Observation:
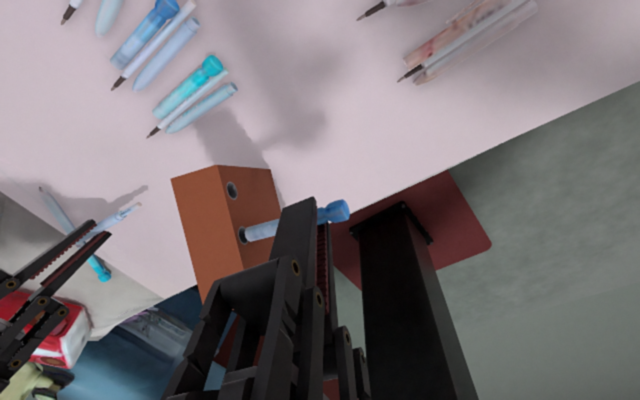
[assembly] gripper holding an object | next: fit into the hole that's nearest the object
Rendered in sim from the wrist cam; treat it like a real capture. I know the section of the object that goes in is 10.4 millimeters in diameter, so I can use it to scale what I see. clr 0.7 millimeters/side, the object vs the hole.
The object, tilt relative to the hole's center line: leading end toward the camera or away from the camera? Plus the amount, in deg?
Away, 8 degrees
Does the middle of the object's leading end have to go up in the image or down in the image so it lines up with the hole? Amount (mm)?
Up, 0.2 mm
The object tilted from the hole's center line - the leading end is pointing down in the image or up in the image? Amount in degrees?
Down, 1 degree
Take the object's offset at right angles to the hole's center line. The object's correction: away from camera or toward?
Away from the camera.
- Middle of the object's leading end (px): (249, 234)
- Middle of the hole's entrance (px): (243, 235)
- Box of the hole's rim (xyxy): [238, 227, 247, 243]
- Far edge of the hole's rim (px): (247, 234)
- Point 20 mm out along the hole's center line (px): (267, 229)
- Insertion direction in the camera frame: [-0.94, 0.23, 0.25]
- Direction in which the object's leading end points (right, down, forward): [-0.89, 0.25, 0.37]
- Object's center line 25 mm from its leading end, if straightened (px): (281, 227)
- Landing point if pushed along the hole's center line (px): (241, 236)
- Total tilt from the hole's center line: 8 degrees
